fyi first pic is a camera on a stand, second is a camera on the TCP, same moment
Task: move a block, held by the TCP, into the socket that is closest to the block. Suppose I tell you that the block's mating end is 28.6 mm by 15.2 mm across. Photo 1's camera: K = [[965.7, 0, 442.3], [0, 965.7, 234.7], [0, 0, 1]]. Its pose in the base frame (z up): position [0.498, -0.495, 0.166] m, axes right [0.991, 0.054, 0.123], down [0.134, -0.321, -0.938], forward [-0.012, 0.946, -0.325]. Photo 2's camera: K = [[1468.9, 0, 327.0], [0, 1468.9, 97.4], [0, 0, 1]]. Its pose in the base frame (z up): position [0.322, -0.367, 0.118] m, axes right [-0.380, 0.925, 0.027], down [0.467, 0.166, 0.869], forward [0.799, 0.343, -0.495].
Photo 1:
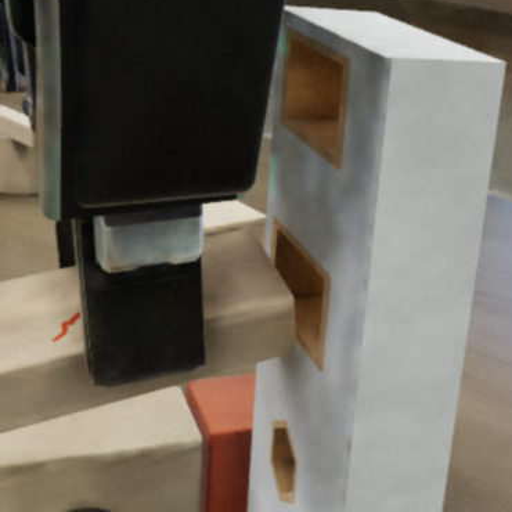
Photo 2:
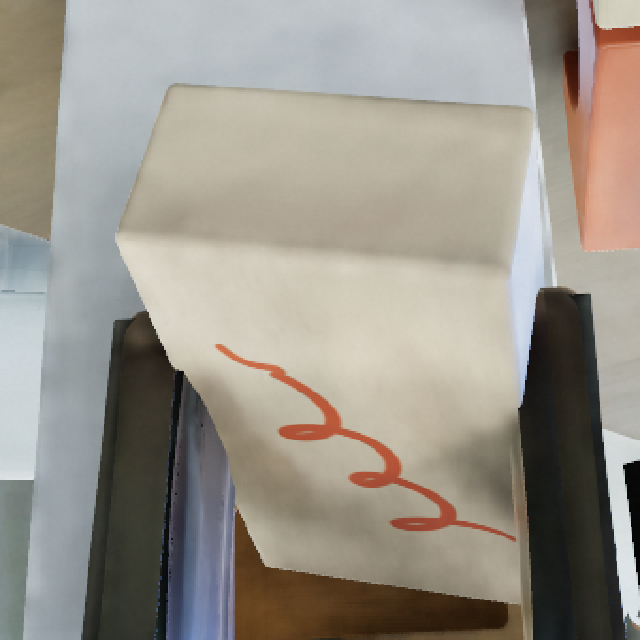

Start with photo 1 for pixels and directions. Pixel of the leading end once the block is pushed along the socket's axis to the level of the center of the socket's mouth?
(286, 287)

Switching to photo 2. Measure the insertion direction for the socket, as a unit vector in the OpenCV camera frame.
[0.13, 0.49, 0.86]

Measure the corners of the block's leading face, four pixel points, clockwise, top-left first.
(293, 434), (557, 467), (540, 610), (261, 568)

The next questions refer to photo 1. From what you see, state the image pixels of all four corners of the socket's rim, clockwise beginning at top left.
(277, 227), (324, 279), (317, 358), (272, 298)

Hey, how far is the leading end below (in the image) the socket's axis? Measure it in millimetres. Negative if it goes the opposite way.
-1

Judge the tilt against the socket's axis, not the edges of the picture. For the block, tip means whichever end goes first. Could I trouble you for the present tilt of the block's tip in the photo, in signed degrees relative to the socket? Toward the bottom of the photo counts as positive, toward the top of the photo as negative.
-10°

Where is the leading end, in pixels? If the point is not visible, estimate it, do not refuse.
(273, 287)

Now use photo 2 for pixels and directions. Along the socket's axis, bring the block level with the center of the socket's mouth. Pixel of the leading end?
(412, 524)

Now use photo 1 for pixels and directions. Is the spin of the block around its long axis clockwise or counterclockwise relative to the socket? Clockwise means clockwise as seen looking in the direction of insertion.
clockwise

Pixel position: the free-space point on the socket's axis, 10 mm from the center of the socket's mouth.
(251, 293)

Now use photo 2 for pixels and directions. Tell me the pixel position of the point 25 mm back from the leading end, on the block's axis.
(382, 402)

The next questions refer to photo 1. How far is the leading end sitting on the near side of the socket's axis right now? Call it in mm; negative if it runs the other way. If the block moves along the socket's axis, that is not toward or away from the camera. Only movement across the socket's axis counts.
-7

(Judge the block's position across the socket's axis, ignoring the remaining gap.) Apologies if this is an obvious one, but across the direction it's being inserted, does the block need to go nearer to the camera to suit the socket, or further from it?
nearer

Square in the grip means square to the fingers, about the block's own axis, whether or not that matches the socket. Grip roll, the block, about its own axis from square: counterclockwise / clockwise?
clockwise

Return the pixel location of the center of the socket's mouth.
(296, 289)

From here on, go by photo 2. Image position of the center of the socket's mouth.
(353, 547)

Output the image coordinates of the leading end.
(410, 517)

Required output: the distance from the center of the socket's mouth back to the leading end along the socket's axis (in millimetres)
3

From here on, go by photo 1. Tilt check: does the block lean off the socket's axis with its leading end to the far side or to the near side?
near side

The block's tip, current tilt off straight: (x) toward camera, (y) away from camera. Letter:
x

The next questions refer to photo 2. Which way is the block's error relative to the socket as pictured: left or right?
Right

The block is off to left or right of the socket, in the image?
Right
